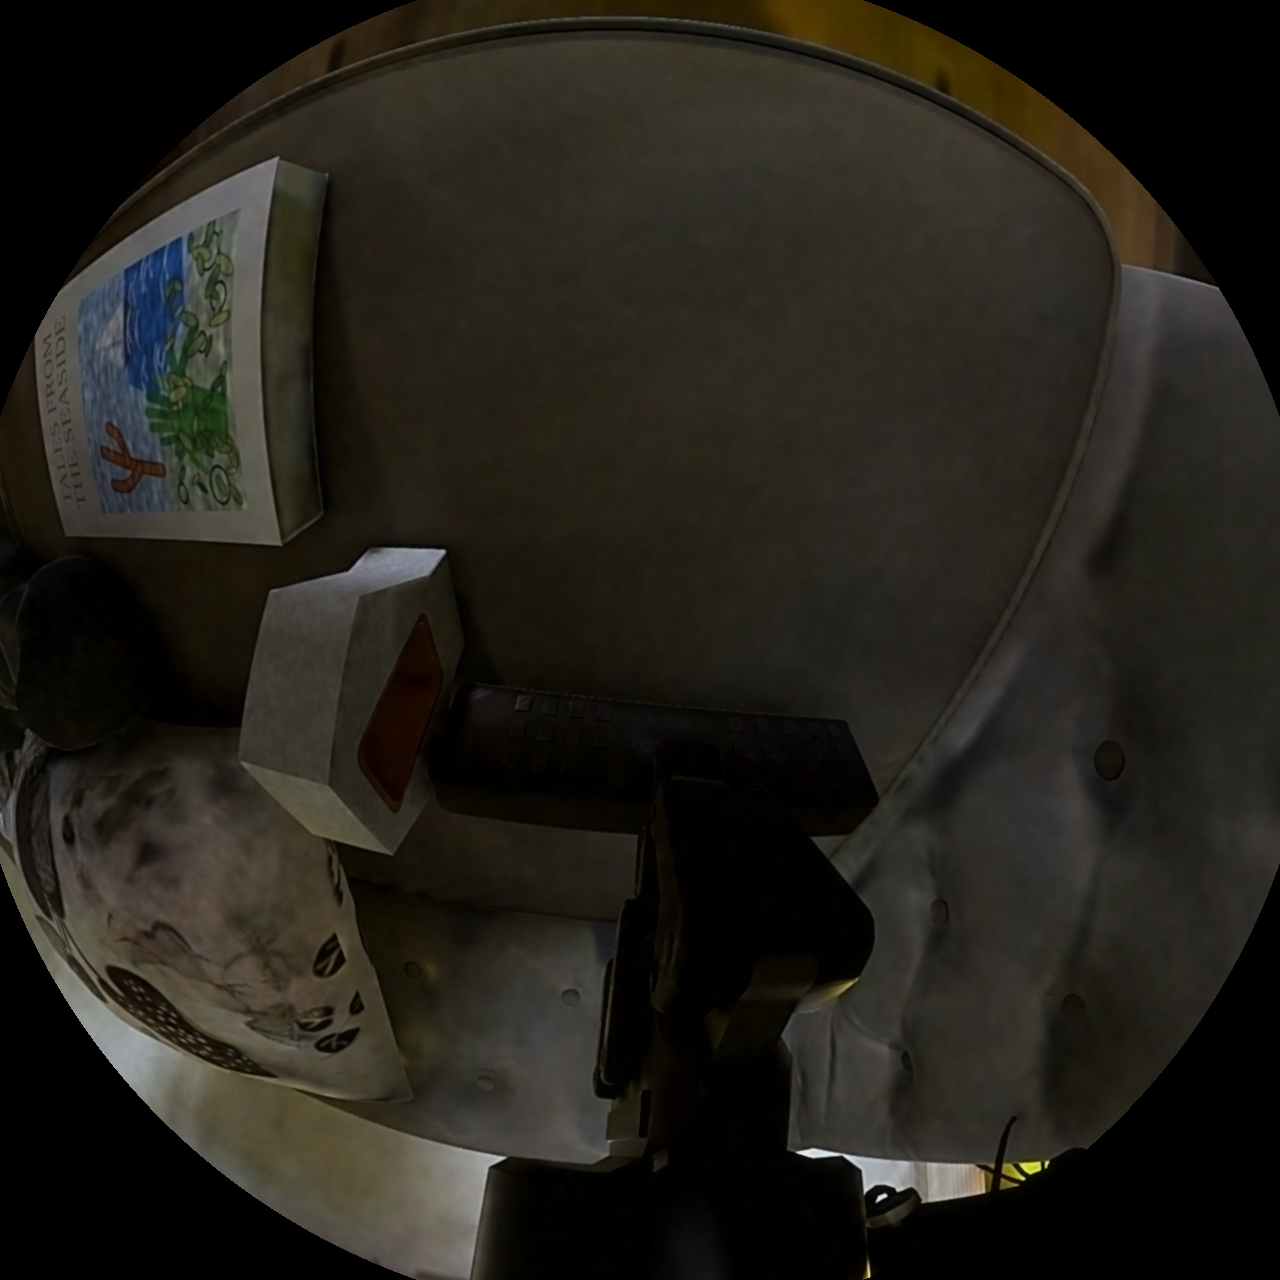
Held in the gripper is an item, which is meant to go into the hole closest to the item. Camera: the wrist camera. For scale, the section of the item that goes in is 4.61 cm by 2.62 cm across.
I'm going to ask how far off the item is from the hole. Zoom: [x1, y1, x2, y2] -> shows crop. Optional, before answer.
[290, 380, 970, 1060]
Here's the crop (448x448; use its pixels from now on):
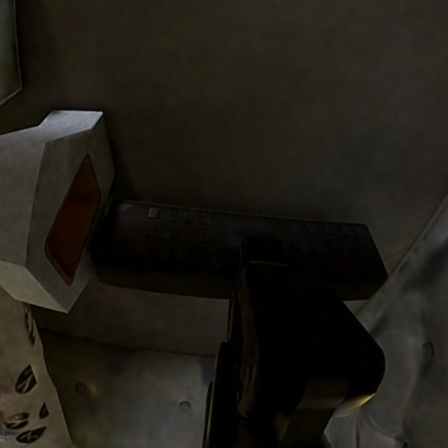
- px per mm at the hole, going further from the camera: 0.9
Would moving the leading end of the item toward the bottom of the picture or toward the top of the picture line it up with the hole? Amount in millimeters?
up, 8.9 mm
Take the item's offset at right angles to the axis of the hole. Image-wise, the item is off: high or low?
Low
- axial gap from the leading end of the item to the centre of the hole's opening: 2.1 mm
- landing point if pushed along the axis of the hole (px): (99, 239)
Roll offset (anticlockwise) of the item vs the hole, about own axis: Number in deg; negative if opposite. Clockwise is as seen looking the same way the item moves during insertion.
-8.5
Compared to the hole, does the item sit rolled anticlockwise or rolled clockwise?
clockwise
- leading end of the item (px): (103, 239)
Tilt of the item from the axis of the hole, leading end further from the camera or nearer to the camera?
nearer
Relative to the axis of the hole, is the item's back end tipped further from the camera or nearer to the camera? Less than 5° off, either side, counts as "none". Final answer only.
none
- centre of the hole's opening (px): (77, 218)
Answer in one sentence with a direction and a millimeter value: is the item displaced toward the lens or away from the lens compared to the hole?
It is displaced 33.5 mm away from the lens.
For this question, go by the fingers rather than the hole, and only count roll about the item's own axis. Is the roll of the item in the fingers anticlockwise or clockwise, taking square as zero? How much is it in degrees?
anticlockwise, 8.2°
